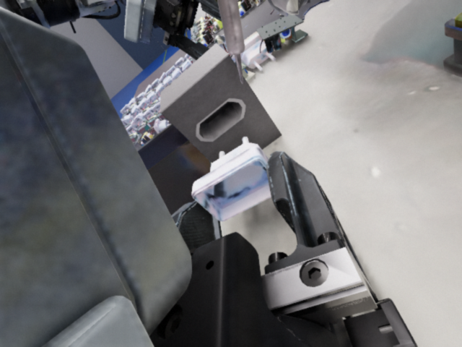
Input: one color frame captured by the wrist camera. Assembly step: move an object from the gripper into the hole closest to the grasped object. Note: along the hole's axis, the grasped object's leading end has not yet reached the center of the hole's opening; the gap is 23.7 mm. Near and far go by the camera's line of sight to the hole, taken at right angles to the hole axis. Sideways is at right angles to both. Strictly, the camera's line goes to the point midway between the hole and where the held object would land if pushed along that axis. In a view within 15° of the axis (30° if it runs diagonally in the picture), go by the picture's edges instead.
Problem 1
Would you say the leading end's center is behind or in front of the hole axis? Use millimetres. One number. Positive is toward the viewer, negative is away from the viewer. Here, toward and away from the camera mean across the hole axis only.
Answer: -8.6
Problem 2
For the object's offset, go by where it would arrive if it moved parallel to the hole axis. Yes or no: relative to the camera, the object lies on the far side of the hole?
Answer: Yes
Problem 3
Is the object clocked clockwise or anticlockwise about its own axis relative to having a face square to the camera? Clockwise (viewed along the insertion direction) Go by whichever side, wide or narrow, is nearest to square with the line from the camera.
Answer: anticlockwise
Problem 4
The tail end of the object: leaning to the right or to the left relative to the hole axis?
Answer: left
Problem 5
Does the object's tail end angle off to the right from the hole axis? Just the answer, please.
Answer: no
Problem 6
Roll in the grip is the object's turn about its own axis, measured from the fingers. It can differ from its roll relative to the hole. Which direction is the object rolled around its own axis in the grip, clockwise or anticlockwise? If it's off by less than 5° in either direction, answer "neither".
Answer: neither
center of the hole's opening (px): [220, 121]
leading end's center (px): [233, 145]
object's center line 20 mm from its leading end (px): [235, 162]
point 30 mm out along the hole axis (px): [229, 140]
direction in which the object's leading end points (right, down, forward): [-0.05, -0.61, 0.79]
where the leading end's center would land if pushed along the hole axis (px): [226, 129]
